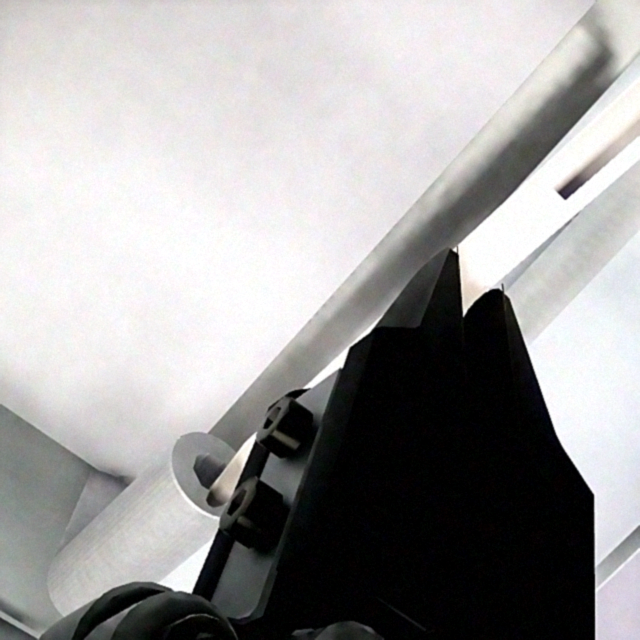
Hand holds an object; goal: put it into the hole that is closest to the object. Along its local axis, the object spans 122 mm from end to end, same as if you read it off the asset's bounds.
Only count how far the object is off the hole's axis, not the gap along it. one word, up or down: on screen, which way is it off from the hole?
down
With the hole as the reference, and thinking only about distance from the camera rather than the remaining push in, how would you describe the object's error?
Closer to the camera than the target
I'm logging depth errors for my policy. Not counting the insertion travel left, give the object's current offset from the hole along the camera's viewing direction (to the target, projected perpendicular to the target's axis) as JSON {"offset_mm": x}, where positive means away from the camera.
{"offset_mm": -7.0}
